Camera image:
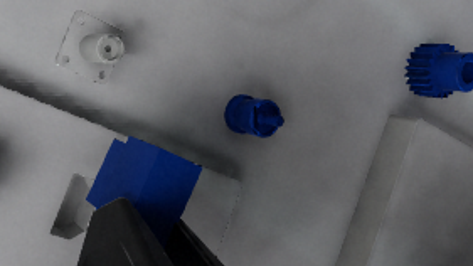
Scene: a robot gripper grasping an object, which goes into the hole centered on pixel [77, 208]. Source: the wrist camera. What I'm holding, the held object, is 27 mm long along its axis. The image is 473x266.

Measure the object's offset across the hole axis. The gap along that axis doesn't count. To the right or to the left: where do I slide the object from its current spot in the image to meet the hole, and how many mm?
To the left, 2.3 mm
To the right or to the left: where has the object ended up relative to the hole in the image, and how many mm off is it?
To the right, 2.3 mm
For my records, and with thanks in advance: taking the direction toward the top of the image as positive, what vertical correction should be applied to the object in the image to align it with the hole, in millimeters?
-14.6 mm
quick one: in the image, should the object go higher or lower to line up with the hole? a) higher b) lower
b
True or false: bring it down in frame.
True
